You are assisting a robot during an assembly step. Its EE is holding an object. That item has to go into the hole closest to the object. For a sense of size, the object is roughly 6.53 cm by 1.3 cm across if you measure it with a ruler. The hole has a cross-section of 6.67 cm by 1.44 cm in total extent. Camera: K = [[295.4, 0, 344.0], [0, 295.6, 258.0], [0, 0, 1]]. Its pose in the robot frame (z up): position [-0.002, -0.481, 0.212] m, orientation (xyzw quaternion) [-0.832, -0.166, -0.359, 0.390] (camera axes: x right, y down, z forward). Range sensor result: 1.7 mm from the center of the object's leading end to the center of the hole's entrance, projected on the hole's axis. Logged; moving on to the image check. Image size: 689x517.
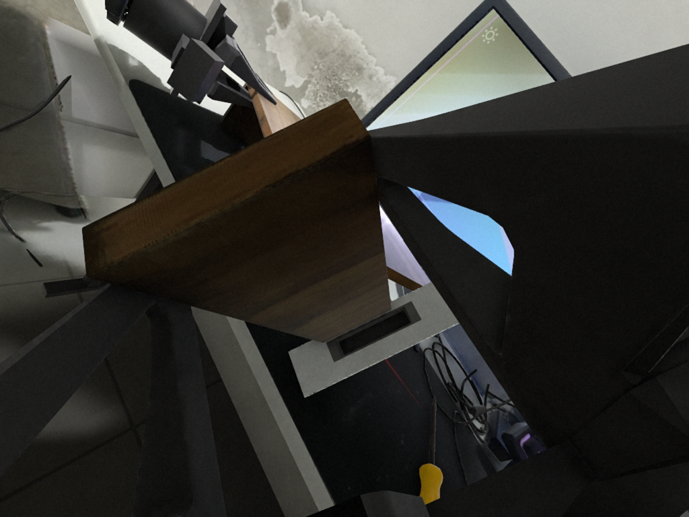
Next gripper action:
Shift the object 16 mm to the right and 10 mm toward the bottom of the picture. Then slide it straight in.
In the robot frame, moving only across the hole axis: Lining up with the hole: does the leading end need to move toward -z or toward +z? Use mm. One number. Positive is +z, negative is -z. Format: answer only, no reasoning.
9
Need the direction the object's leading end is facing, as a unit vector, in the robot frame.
[0.73, 0.50, -0.46]
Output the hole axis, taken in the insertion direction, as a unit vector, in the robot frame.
[0.73, 0.51, -0.46]
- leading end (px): [354, 319]
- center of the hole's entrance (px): [373, 331]
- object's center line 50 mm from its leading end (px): [344, 309]
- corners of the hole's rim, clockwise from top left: [334, 340], [404, 306], [412, 321], [341, 356]
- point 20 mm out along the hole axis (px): [371, 329]
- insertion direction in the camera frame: [0.17, 0.32, 0.93]
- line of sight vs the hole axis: 7 degrees
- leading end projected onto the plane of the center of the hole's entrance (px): [354, 319]
